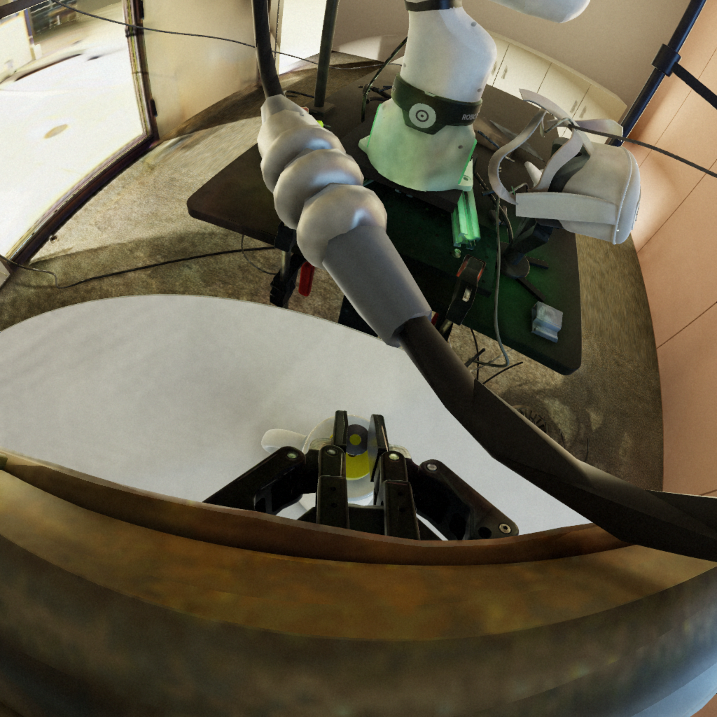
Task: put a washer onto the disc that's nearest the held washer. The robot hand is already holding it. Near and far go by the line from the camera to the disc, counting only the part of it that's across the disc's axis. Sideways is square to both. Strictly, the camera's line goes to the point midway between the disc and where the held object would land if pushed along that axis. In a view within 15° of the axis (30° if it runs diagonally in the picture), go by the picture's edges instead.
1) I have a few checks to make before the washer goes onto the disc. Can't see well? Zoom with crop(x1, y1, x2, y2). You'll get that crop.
crop(300, 390, 420, 510)
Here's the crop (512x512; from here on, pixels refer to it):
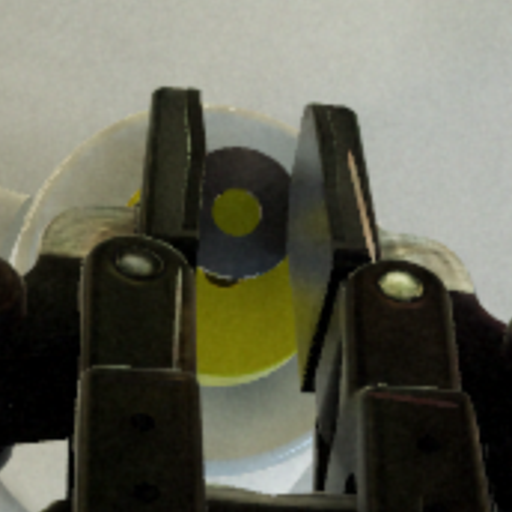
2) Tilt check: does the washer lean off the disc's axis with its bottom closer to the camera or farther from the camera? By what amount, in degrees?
4 deg farther
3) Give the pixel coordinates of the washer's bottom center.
(235, 214)
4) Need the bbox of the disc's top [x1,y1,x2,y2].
[110, 153, 336, 376]
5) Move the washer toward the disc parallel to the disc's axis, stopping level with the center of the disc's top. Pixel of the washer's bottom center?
(212, 252)
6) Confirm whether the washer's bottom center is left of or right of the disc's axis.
left
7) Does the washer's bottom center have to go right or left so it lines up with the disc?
right
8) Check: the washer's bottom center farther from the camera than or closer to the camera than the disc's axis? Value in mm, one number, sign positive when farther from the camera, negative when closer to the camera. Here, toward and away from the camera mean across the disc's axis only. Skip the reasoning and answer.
0.5
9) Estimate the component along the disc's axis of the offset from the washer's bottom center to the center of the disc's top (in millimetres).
24.1
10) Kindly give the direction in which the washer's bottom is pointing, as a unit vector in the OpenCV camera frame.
[-0.12, 0.40, 0.91]
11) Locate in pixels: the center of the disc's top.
(224, 263)
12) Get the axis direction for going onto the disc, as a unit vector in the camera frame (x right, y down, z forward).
[-0.16, 0.46, 0.87]
